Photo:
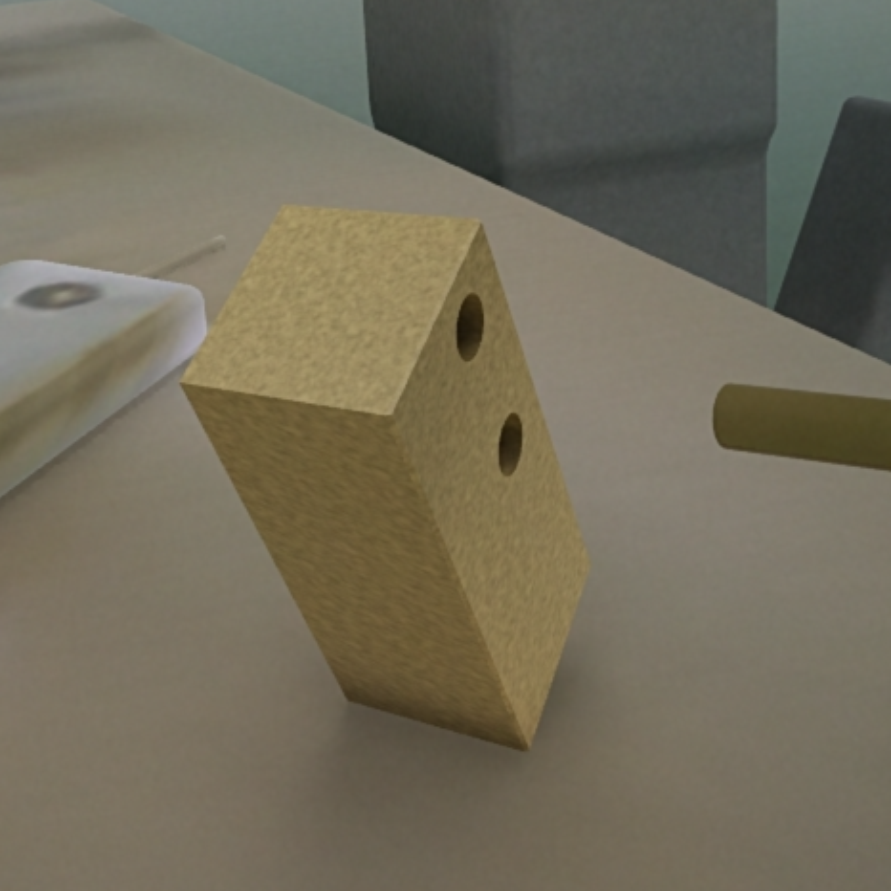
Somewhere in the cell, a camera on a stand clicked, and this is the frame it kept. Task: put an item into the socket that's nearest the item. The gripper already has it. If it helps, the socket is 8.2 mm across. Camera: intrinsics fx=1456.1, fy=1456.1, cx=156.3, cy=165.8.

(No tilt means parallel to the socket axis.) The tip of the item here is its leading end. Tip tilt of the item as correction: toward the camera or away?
As correction, the tip should be tilted 11° toward the camera.
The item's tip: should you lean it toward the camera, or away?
toward
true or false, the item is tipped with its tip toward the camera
false
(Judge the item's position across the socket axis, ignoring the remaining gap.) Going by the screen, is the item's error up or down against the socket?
The error is down on the screen.
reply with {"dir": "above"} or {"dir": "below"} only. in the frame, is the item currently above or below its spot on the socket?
{"dir": "below"}
